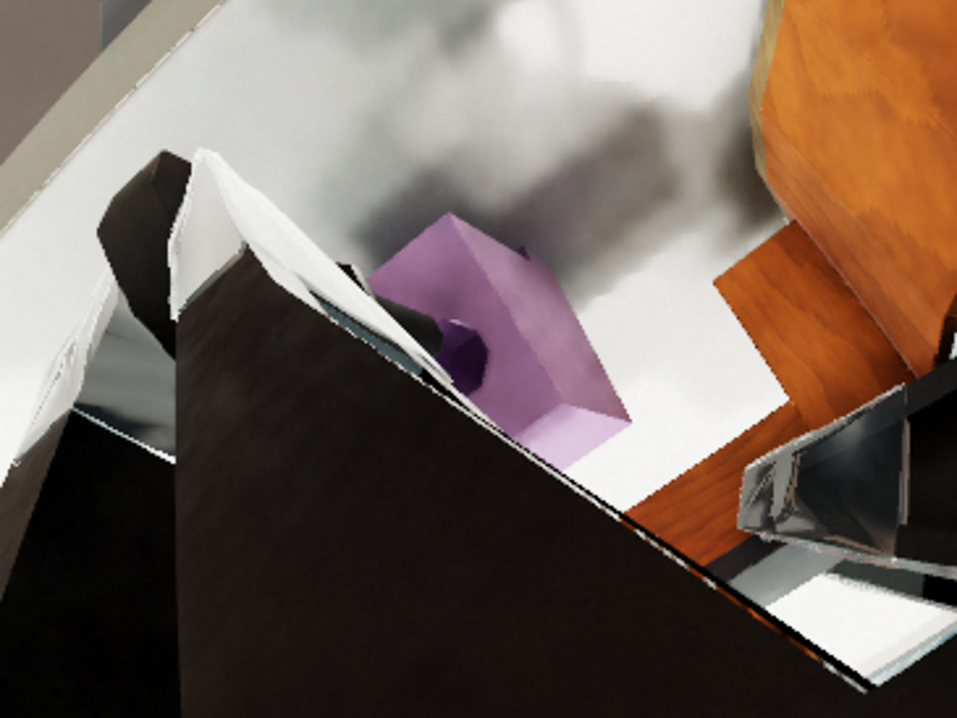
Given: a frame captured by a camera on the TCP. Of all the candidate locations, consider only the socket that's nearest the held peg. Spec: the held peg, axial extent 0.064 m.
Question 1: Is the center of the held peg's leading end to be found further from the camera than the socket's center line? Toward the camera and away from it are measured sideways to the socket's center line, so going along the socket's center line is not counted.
yes
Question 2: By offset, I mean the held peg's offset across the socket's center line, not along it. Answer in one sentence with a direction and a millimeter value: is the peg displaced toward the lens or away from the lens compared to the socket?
It is displaced 3 mm away from the lens.
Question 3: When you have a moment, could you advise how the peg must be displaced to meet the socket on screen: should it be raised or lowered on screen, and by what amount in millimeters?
Lowered, 2 mm
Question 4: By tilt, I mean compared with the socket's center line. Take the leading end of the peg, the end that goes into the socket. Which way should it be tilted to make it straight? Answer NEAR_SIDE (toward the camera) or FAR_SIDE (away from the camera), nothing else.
NEAR_SIDE
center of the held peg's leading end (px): [429, 342]
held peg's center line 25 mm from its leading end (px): [349, 316]
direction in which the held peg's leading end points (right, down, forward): [0.45, 0.12, 0.89]
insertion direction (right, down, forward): [0.54, 0.15, 0.83]
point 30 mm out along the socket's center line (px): [331, 326]
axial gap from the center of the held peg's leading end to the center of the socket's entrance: 2 mm
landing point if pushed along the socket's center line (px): [436, 344]
